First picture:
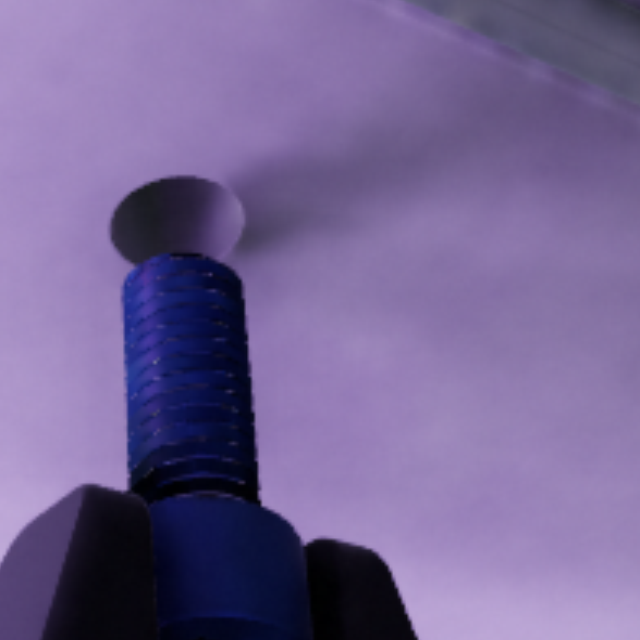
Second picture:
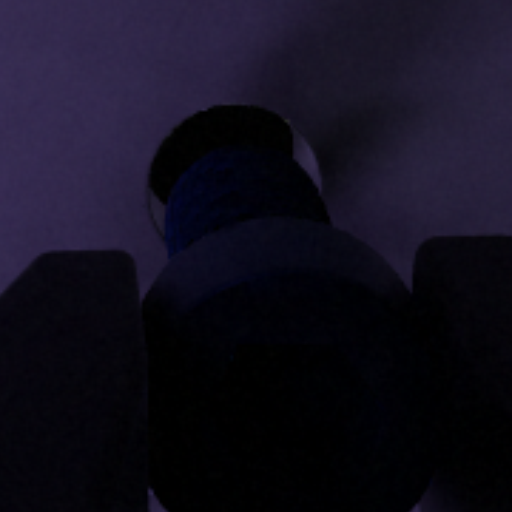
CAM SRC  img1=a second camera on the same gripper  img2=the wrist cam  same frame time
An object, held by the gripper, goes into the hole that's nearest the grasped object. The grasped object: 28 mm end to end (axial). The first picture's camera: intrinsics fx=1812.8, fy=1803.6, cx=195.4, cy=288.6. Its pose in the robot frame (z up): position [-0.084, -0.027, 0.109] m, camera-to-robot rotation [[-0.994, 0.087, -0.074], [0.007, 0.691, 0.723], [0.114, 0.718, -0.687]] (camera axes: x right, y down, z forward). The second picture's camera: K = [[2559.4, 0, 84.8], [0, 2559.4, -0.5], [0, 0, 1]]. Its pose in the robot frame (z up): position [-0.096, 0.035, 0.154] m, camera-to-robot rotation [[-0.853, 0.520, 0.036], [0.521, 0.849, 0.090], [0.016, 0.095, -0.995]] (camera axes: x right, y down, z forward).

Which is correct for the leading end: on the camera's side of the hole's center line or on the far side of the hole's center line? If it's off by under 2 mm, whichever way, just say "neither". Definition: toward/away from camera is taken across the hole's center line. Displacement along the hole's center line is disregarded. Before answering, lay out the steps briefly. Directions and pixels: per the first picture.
Leading end at (182, 286), hole at (177, 226)
Gap along the axis ≈ 5.3 mm
Pushed straight in, it lands at (173, 232)
Its miss has a component of 4.8 px away from the camera
Scale that way ≈ 10.32 px/mm
Offset = 4.8 / 10.32 = 0.5 mm
=> neither
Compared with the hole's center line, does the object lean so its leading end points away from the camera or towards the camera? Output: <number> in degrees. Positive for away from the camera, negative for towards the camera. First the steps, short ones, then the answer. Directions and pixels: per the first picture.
Leading end at (182, 286)
20 mm back along its center line: (199, 544)
If it were straight, that would be at (218, 528)
The difference has a component of 14.4 px away from the camera
At about 9.84 px/mm, that's 14.4 / 9.84 = 1.5 mm
Its rear end leans asin(1.5 / 20) = 4° that way, so its leading end points towards the camera
=> -4
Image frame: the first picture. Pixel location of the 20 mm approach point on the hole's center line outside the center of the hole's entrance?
(212, 453)
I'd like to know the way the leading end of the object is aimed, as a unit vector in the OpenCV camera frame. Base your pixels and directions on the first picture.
[-0.06, -0.77, 0.63]
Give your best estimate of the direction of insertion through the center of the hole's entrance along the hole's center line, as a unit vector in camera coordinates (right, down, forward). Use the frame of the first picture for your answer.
[-0.11, -0.72, 0.69]
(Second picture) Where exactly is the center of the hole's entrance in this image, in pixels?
(234, 189)
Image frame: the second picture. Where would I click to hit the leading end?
(243, 218)
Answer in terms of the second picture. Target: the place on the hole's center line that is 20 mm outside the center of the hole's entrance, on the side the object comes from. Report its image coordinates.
(267, 264)
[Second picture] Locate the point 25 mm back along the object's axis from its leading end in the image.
(284, 385)
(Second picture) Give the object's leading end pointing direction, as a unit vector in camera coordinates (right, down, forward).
[-0.01, -0.19, 0.98]
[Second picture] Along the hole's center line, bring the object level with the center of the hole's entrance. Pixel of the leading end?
(235, 200)
